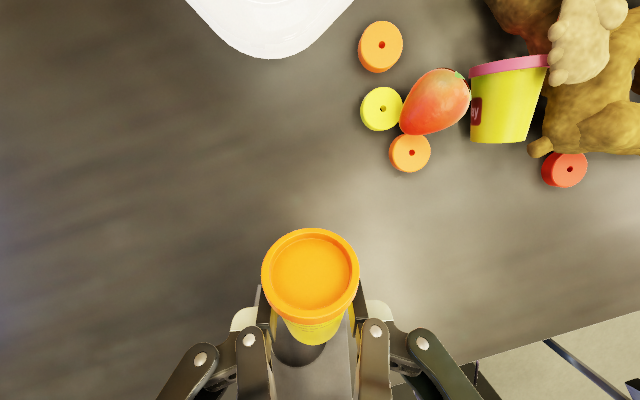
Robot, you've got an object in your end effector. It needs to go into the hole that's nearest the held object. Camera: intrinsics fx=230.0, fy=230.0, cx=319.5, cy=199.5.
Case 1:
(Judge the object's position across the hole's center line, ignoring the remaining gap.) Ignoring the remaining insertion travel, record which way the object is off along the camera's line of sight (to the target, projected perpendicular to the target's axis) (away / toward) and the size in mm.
Away, 3 mm
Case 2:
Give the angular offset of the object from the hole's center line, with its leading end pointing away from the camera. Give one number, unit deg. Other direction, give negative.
-5
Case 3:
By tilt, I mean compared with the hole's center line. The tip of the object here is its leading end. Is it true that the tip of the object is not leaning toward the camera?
No
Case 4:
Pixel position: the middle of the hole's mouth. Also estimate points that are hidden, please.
[298, 329]
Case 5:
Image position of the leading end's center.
[313, 312]
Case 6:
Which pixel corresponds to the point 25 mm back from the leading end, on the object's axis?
[312, 293]
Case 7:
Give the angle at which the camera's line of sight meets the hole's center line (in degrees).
16°
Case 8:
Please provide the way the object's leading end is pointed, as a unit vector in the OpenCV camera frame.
[0.01, 0.76, 0.65]
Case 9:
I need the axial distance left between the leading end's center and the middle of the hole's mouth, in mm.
19 mm
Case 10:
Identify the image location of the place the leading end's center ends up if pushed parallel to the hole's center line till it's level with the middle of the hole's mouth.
[313, 321]
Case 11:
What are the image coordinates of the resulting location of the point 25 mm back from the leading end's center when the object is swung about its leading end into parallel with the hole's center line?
[312, 297]
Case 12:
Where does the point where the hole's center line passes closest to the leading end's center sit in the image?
[296, 320]
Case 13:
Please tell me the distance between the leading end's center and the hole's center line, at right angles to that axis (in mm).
12 mm
